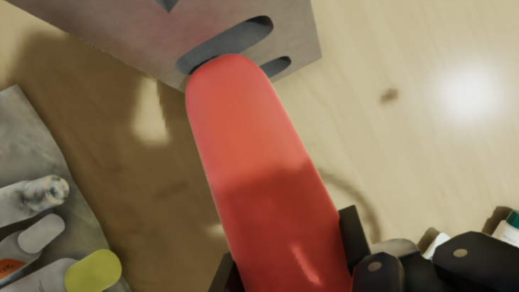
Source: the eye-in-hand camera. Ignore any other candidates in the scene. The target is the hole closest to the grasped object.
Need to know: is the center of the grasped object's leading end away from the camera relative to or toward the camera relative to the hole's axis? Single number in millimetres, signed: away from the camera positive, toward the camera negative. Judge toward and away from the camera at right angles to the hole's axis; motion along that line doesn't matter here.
7

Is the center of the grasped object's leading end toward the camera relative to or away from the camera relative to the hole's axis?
Away

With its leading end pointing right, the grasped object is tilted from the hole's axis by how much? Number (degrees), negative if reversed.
1

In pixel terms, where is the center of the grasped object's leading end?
(214, 62)

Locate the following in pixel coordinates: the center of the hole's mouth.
(224, 47)

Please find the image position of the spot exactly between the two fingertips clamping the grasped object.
(298, 250)

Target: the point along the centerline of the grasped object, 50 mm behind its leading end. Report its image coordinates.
(262, 178)

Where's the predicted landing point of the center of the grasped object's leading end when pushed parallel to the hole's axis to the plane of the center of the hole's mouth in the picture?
(213, 60)
